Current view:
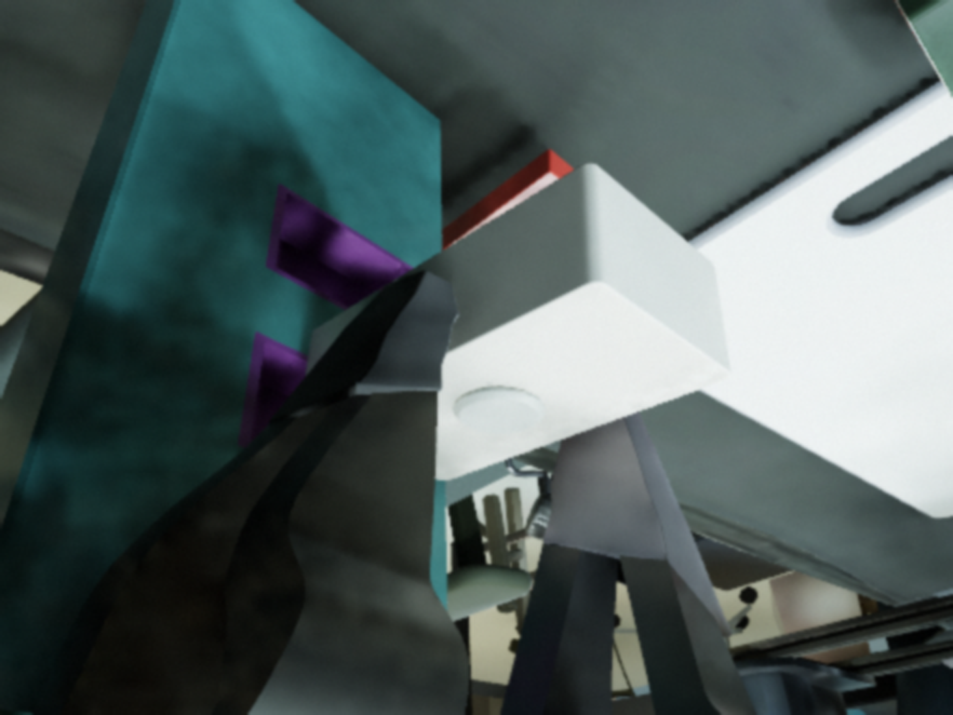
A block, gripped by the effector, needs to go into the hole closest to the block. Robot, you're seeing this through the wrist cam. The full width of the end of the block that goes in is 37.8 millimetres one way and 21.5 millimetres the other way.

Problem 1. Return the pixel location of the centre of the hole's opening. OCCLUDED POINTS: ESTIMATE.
(339, 424)

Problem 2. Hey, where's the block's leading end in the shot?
(375, 410)

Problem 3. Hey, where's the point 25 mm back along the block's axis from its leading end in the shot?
(458, 371)

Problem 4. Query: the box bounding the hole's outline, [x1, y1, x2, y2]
[250, 341, 410, 502]

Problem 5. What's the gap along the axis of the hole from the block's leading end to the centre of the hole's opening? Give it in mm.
3 mm

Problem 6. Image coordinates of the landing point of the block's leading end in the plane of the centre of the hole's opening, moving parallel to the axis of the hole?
(366, 415)

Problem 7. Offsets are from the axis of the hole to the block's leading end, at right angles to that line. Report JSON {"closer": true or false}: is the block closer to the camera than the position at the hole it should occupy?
{"closer": false}

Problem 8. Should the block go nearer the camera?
Yes

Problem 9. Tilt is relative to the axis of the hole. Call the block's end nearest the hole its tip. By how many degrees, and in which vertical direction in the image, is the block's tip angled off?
3° up

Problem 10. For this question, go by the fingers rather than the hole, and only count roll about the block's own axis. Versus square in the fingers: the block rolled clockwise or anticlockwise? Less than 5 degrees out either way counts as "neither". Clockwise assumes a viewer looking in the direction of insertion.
Anticlockwise

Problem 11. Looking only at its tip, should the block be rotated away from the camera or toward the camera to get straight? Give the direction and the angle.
Toward the camera, 5°

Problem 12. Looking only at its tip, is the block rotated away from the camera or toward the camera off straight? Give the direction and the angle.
Away from the camera, 5°

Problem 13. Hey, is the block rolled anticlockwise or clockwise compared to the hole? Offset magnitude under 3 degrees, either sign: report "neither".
neither
